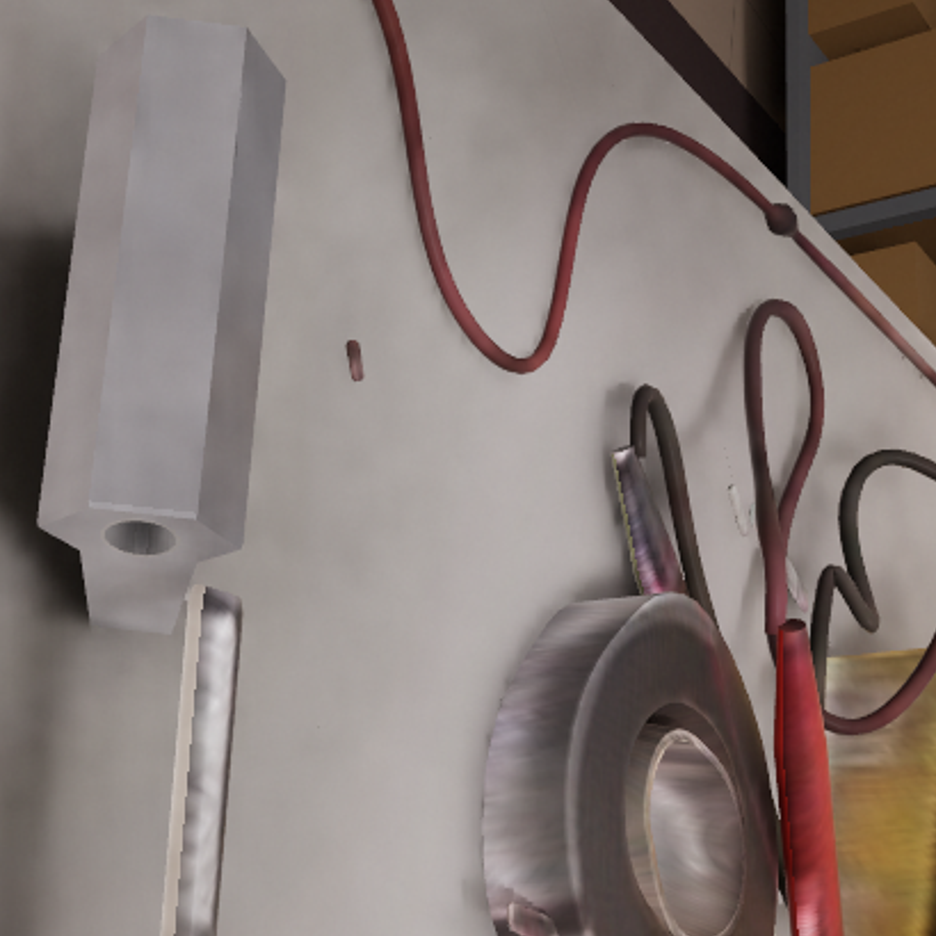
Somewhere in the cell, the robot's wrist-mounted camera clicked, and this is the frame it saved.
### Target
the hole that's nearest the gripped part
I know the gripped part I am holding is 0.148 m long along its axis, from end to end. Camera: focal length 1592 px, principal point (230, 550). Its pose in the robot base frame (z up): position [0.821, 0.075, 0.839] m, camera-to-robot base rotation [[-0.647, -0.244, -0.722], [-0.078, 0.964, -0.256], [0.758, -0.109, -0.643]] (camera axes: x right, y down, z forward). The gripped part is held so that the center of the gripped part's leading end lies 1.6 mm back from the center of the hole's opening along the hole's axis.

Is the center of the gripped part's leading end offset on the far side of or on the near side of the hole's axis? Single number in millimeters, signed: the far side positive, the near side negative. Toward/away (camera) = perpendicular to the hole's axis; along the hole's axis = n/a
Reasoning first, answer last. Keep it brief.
Leading end at (215, 585), hole at (140, 538)
Gap along the axis ≈ 1.6 mm
Pushed straight in, it lands at (217, 569)
Its miss has a component of 23.1 px to the far side
Scale that way ≈ 2.62 px/mm
Offset = 23.1 / 2.62 = 8.8 mm
Answer: 8.8

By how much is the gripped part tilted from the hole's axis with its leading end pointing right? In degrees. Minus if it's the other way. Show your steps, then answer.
Leading end at (215, 585)
30 mm back along its center line: (191, 880)
If it were straight, that would be at (187, 879)
The difference has a component of 4.6 px right
At about 10.1 px/mm, that's 4.6 / 10.1 = 0.5 mm
Its tail end leans asin(0.5 / 30) = 1° that way, so its leading end points left
Answer: -1

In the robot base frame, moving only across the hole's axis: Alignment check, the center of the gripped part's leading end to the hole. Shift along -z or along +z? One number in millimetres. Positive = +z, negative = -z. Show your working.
Move right ≈ -8.1 mm, along [-0.69, 0.01, 0.72]
Move to the far side ≈ -8.8 mm, along [-0.72, 0.01, -0.69]
z: -8.1 × 0.72 + -8.8 × -0.69 = 0.2 mm
Answer: 0.2

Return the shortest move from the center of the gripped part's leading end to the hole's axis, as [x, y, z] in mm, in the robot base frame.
[12.0, -0.2, 0.3]

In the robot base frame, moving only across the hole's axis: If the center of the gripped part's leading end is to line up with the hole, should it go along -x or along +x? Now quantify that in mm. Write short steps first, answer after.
Move right ≈ -8.1 mm, along [-0.69, 0.01, 0.72]
Move to the far side ≈ -8.8 mm, along [-0.72, 0.01, -0.69]
x: -8.1 × -0.69 + -8.8 × -0.72 = 11.9 mm
Answer: 11.9 mm +x

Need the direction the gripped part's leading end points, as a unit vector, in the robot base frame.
[0.05, -1.00, 0.04]

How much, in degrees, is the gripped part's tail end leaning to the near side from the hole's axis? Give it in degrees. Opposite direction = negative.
-5

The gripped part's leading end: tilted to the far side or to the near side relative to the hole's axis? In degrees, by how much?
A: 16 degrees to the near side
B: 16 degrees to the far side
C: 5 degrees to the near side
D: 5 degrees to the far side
C
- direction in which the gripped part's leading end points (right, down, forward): [0.08, -0.98, 0.19]
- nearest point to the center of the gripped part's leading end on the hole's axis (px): (138, 554)
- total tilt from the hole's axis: 5 degrees
